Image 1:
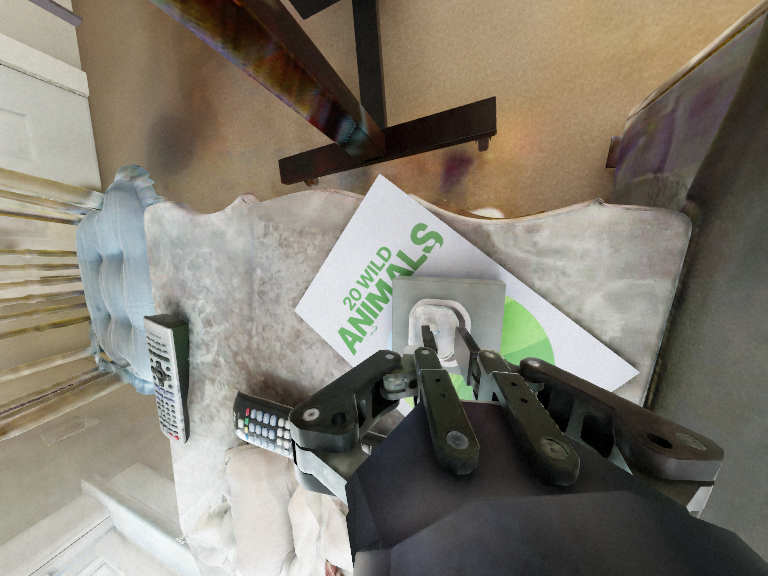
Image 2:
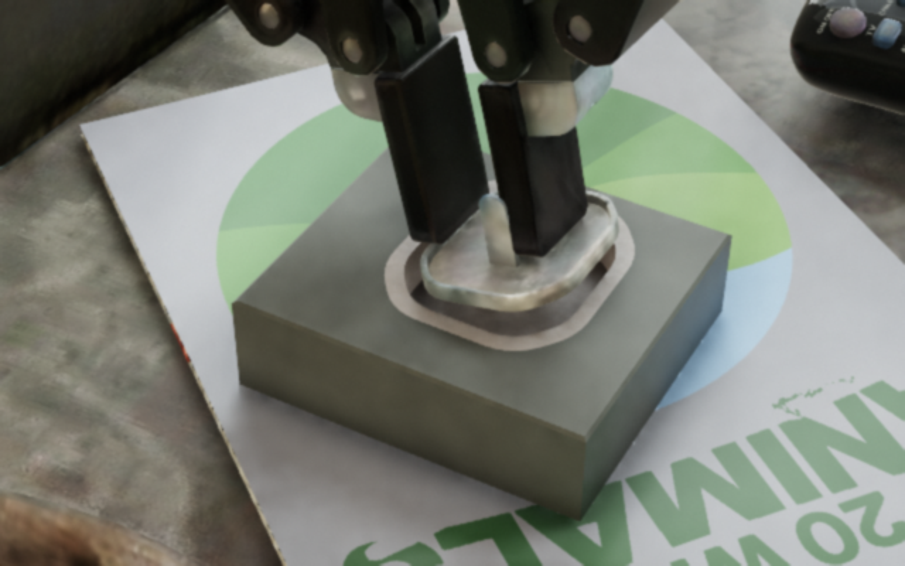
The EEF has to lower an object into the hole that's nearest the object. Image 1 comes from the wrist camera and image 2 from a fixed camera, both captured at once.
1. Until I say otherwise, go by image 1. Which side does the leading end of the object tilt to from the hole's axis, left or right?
left
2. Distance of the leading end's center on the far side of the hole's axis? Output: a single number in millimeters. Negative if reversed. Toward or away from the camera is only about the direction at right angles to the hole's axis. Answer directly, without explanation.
-0.6
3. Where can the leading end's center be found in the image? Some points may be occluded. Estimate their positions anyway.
(432, 332)
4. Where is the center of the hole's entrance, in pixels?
(438, 333)
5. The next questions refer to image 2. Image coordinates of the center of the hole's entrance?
(510, 260)
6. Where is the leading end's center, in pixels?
(521, 252)
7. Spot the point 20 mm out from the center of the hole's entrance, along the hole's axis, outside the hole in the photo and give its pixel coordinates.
(513, 180)
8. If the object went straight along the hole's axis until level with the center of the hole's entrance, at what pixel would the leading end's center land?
(520, 270)
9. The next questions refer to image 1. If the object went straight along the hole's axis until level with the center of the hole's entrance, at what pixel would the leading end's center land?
(433, 330)
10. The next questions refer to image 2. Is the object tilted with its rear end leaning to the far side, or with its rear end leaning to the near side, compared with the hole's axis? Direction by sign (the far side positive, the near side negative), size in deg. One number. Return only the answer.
7
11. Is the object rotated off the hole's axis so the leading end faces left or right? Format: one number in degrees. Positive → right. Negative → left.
11
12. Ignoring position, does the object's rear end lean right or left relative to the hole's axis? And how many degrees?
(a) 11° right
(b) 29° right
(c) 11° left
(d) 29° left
c
